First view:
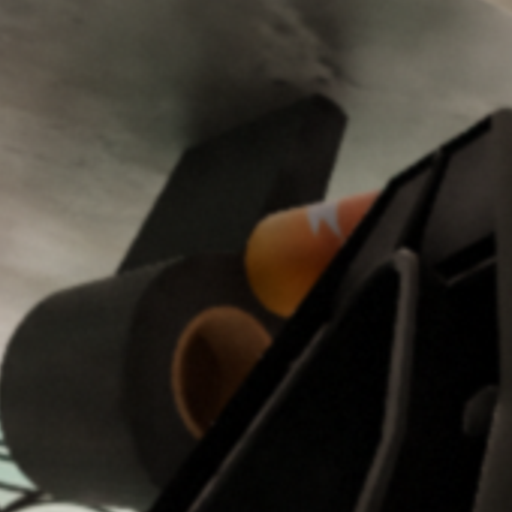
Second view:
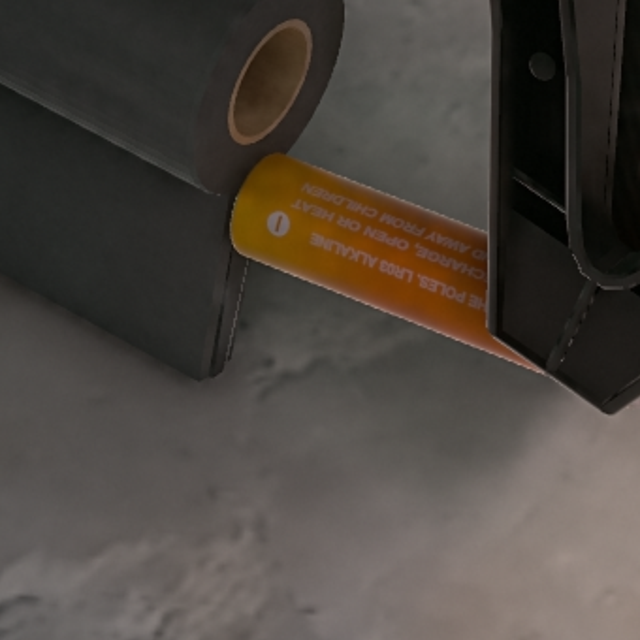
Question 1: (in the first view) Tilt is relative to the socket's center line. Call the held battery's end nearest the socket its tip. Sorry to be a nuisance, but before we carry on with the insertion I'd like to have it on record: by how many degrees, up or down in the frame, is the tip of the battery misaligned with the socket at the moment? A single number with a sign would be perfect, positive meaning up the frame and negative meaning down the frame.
+2°
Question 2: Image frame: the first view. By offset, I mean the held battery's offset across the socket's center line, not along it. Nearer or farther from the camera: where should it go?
nearer
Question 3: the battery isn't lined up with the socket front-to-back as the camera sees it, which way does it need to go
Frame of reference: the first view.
forward, toward the camera
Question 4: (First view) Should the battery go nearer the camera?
Yes
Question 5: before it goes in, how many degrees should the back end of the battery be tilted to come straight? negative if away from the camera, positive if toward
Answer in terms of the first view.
-6°
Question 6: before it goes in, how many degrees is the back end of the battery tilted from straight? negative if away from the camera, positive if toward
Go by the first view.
+6°
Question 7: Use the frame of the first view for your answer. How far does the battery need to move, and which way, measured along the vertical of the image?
9 mm toward the bottom
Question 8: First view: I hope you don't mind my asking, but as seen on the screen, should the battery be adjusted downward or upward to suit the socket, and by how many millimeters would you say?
Downward, 9 mm
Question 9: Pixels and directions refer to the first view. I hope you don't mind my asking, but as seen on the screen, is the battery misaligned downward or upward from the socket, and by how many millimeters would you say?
Upward, 9 mm
